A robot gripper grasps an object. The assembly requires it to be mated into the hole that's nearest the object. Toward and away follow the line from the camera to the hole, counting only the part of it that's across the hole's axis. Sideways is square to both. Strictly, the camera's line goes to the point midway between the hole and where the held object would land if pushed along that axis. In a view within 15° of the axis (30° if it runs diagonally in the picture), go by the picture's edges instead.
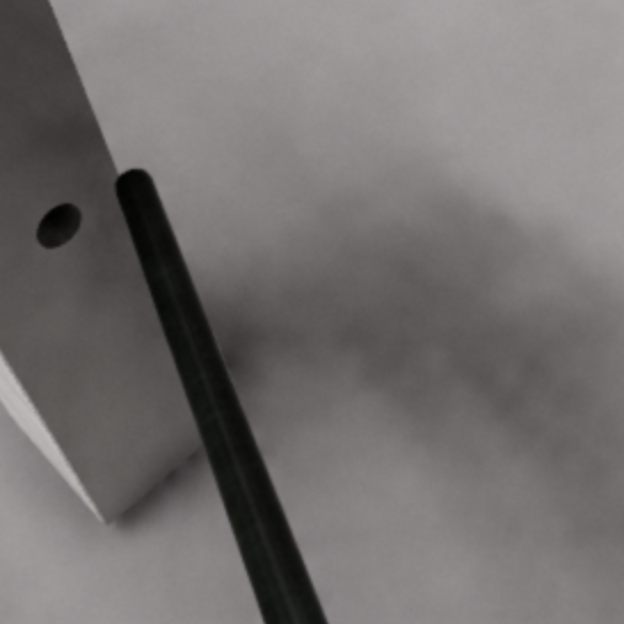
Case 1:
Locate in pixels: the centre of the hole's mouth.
(59, 226)
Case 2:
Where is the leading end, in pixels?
(131, 177)
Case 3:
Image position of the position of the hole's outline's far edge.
(72, 237)
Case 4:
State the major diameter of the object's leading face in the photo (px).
39 px
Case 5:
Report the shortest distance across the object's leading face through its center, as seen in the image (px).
27 px
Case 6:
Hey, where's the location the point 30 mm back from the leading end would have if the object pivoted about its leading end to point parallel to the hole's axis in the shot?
(338, 351)
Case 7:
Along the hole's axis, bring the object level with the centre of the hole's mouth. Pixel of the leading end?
(107, 157)
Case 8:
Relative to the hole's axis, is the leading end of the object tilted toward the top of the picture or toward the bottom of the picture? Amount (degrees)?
Up, 21 degrees
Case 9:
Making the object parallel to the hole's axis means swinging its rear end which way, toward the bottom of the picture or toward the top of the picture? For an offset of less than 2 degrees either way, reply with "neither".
Up
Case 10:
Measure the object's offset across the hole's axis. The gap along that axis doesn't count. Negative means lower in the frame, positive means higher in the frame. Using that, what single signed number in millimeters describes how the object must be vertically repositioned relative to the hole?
-8.4 mm
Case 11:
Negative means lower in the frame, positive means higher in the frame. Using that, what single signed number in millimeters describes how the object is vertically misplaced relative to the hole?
+8.4 mm
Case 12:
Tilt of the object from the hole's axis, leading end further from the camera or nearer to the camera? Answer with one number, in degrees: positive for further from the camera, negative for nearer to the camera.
7
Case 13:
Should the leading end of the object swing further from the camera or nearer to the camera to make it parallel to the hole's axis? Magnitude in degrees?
Nearer, 7 degrees
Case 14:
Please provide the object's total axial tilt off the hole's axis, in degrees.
22 degrees
